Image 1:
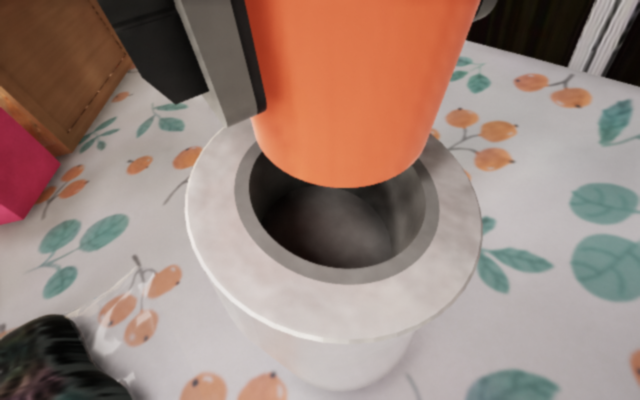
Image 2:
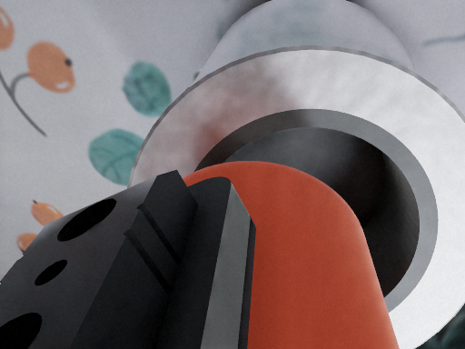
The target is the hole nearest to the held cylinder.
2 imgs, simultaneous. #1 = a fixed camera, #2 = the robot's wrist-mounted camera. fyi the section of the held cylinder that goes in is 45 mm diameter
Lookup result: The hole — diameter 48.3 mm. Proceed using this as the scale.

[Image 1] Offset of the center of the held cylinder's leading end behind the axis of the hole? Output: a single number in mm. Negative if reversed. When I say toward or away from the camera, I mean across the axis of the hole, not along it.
+10.9
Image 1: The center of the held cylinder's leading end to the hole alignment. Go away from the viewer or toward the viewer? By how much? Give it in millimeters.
Toward, 10.9 mm
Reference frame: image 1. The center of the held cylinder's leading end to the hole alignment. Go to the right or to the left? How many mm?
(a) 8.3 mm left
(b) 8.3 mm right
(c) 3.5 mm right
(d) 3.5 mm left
c
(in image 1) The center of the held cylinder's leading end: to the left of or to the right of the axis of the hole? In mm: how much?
Left, 3.5 mm
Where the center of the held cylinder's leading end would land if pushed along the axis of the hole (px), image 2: (251, 232)
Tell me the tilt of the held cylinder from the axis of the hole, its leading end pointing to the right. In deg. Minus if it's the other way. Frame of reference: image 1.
+7
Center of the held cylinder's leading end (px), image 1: (339, 122)
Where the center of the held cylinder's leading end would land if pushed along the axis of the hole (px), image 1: (333, 153)
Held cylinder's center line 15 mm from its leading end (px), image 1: (341, 69)
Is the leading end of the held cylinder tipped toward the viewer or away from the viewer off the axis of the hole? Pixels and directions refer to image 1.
Away
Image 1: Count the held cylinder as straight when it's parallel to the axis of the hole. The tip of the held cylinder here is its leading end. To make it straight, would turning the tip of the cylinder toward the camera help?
Yes
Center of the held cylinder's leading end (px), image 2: (248, 261)
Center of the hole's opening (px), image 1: (338, 184)
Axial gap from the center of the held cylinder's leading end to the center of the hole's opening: 12.0 mm
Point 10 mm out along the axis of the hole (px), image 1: (344, 159)
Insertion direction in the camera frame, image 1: [-0.10, 0.57, 0.82]
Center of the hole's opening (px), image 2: (303, 235)
